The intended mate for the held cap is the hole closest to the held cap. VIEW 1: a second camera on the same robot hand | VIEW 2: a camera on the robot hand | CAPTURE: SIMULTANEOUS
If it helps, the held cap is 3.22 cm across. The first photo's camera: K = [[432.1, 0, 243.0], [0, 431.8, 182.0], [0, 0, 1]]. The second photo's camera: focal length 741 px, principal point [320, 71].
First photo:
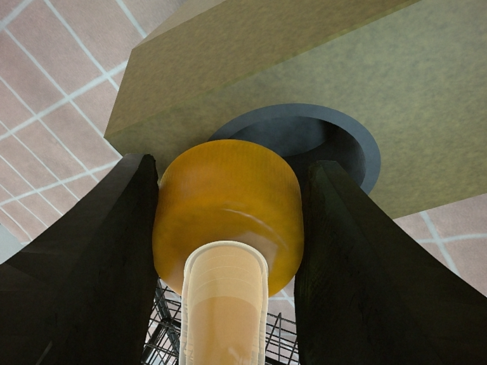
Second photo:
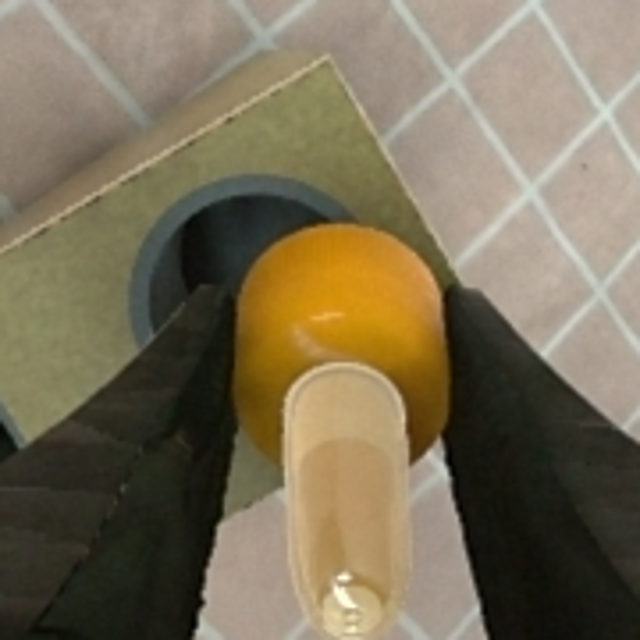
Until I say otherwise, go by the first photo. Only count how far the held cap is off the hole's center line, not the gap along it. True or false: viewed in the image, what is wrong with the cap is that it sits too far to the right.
False

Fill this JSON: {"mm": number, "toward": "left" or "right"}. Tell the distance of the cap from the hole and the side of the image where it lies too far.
{"mm": 14, "toward": "left"}

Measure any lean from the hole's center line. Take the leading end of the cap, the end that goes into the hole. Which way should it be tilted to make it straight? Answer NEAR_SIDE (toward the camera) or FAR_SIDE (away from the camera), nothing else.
NEAR_SIDE

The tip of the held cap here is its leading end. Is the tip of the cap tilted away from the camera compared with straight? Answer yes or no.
yes

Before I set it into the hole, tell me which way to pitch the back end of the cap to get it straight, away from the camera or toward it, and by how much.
Away from the camera by 13°
